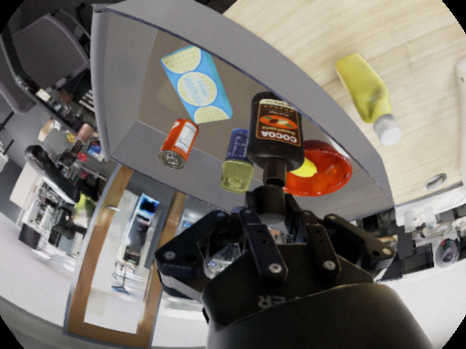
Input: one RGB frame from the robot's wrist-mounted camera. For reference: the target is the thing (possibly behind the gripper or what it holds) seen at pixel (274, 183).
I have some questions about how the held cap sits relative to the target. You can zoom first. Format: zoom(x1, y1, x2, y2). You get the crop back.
zoom(220, 150, 320, 250)
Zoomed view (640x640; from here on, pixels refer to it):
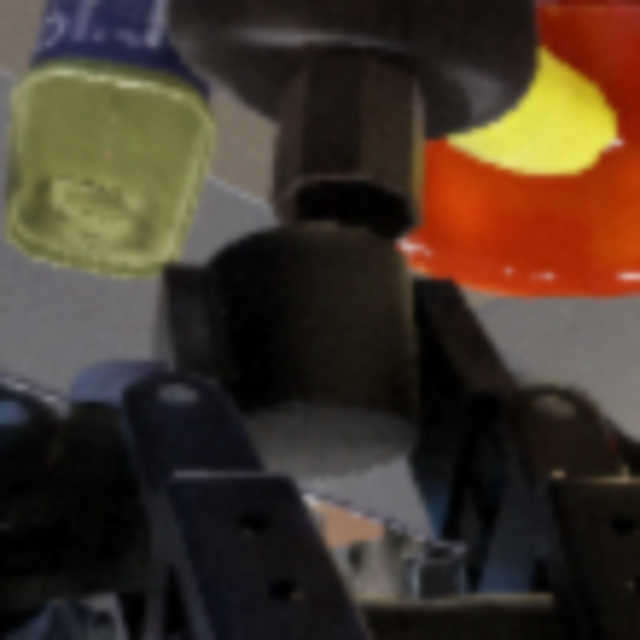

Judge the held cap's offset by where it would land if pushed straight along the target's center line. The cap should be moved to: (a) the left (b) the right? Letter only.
b

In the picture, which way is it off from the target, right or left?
left

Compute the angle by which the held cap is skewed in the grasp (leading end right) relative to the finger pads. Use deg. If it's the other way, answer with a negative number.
0

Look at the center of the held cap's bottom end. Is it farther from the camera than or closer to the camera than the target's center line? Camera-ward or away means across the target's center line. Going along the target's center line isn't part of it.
closer

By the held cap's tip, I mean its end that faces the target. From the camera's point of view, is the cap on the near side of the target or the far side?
The near side.

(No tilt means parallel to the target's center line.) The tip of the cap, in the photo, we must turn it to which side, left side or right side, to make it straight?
right

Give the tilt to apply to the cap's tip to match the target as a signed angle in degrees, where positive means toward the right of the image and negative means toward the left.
+7°

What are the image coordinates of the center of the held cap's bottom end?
[304, 276]

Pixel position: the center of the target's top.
[346, 216]

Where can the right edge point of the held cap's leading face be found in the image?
[409, 273]

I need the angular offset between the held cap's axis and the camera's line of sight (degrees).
61°

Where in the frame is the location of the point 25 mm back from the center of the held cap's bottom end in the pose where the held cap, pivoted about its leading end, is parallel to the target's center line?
[288, 438]

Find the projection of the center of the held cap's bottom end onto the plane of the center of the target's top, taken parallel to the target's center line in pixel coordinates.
[314, 165]
